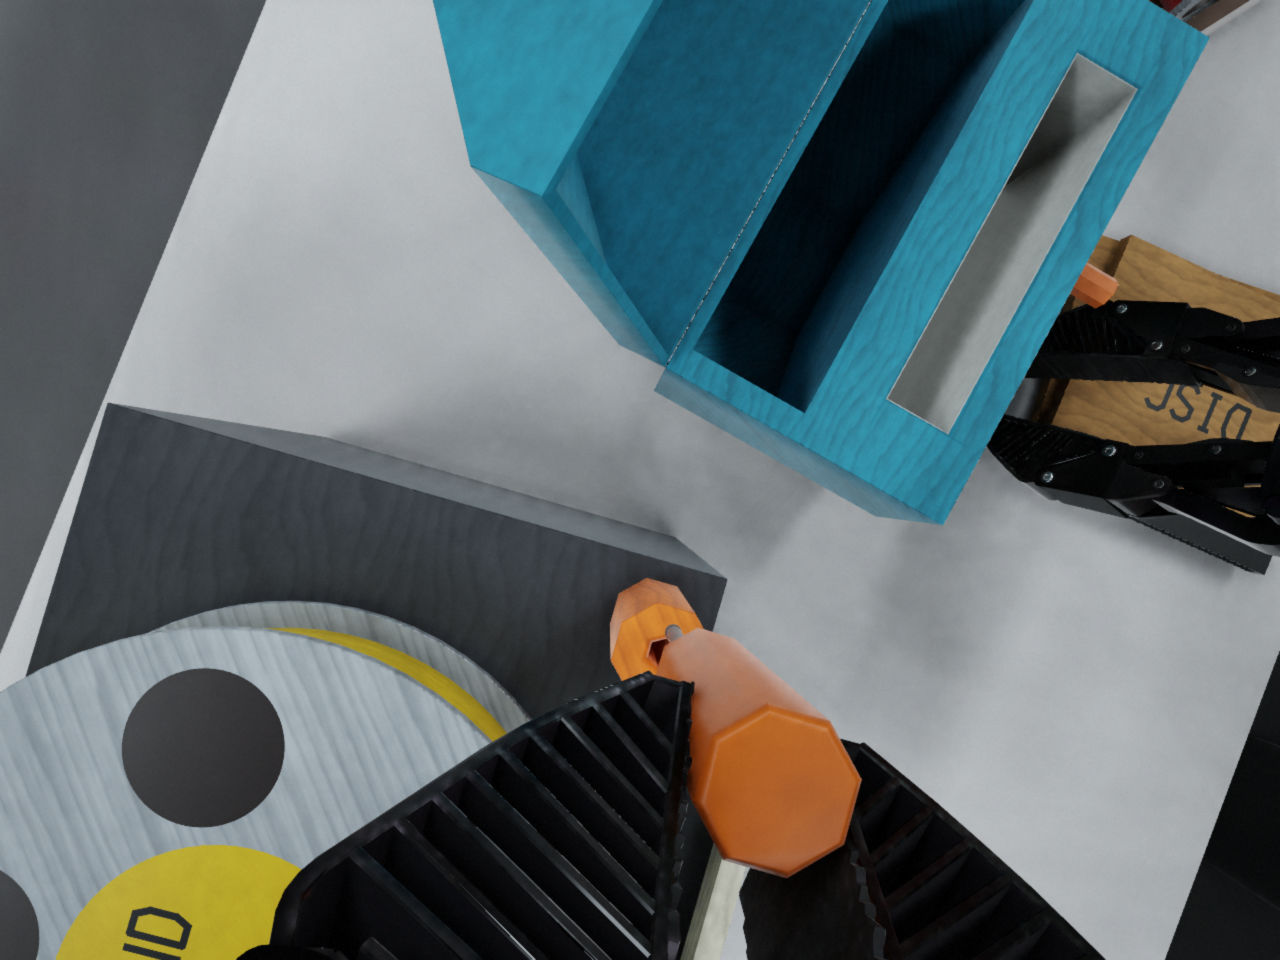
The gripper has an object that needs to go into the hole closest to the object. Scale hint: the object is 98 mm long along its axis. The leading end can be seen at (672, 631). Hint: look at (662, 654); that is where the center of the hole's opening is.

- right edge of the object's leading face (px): (680, 631)
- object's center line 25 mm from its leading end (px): (685, 651)
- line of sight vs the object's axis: 10 degrees
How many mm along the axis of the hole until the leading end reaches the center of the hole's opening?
Can't tell exactly from nearly end-on: about 0 to 11 mm. A side view would help.
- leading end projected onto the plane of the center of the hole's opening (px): (669, 624)
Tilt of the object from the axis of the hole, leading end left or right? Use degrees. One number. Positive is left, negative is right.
0
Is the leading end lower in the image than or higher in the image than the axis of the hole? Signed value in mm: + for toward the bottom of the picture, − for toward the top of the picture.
-6.9
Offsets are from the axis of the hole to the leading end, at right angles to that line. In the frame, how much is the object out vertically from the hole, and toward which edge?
6.9 mm, toward the top edge
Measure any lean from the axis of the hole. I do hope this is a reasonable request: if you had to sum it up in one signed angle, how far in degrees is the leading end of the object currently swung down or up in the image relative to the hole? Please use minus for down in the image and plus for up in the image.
-3°
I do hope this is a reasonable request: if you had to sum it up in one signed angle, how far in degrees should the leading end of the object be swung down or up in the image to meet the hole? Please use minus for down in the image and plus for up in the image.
+3°
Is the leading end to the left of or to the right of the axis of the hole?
right
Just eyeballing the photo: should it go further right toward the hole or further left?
It should go further left.
